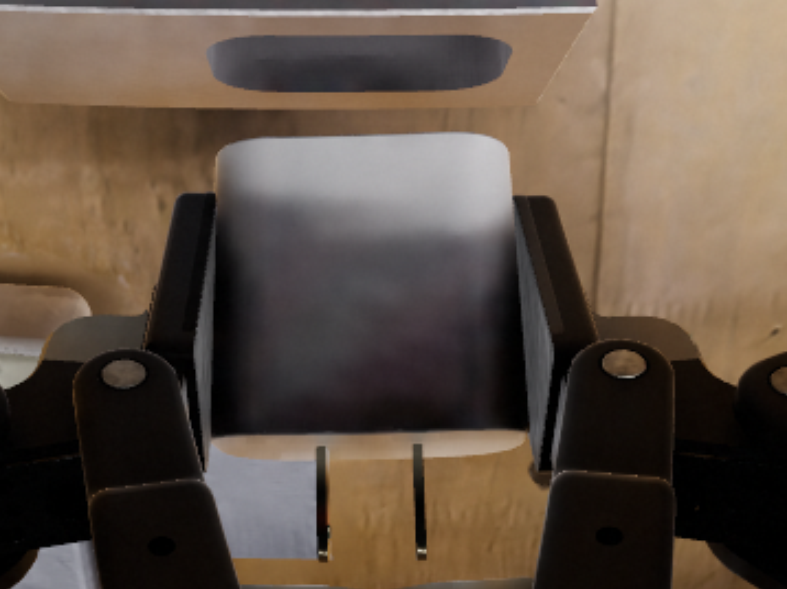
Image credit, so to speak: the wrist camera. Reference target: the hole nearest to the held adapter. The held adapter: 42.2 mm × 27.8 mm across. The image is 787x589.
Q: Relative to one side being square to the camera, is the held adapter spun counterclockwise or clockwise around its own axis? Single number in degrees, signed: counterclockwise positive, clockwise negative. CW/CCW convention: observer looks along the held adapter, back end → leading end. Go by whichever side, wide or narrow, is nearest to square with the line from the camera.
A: 2

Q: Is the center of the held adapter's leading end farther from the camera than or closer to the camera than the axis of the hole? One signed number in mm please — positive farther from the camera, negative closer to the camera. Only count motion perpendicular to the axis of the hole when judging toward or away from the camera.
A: 6

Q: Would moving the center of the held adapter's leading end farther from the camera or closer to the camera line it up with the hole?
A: Closer

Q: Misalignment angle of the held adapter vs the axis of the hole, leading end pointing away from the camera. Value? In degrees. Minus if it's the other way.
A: 10

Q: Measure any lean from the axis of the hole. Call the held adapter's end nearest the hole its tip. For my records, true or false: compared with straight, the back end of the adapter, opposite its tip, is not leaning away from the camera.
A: True

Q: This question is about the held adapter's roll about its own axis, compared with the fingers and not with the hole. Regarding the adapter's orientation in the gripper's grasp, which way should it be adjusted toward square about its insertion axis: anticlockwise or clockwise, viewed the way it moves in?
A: Clockwise

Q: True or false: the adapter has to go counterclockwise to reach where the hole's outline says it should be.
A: False.

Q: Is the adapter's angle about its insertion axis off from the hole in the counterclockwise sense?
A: Yes.
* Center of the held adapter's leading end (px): [363, 169]
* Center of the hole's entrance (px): [358, 66]
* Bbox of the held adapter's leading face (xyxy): [216, 130, 508, 201]
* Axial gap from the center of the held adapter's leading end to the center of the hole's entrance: 14 mm
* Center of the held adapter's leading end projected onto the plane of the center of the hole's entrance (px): [361, 78]
